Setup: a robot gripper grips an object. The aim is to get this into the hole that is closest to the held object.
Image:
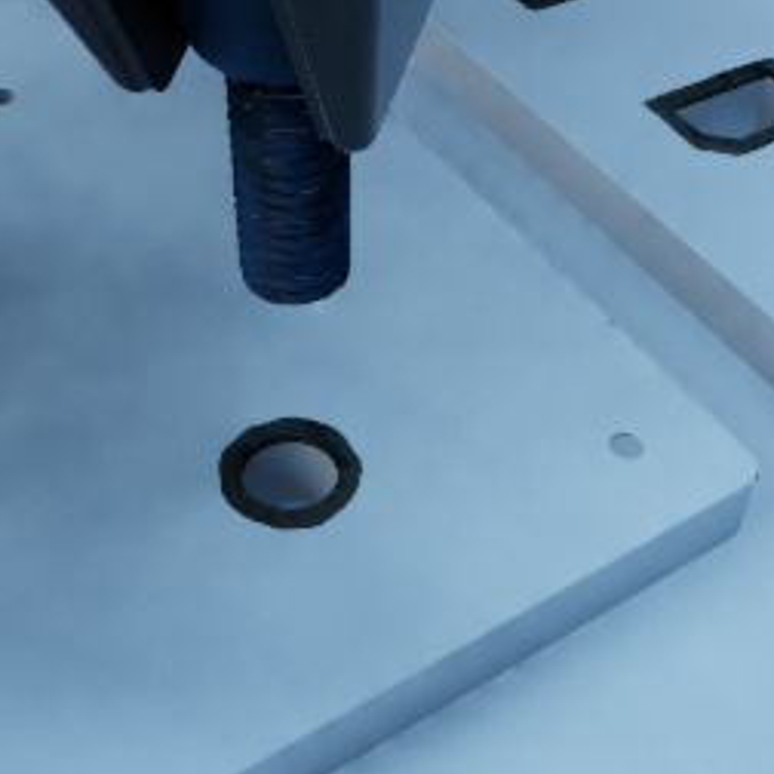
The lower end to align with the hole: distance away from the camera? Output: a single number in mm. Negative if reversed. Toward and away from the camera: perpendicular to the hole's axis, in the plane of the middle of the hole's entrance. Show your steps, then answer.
Lower end at (295, 268), hole at (290, 471)
Gap along the axis ≈ 30.9 mm
Pushed straight in, it lands at (302, 526)
Its miss has a component of 55.6 px toward the camera
Scale that way ≈ 8.56 px/mm
Offset = 55.6 / 8.56 = 6.5 mm
So: +6.5

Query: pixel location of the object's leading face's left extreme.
(239, 269)

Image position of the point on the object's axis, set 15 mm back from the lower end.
(289, 97)

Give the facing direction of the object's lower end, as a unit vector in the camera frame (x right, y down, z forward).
[-0.10, 0.68, 0.73]

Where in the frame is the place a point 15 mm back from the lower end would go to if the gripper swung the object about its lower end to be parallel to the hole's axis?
(291, 96)
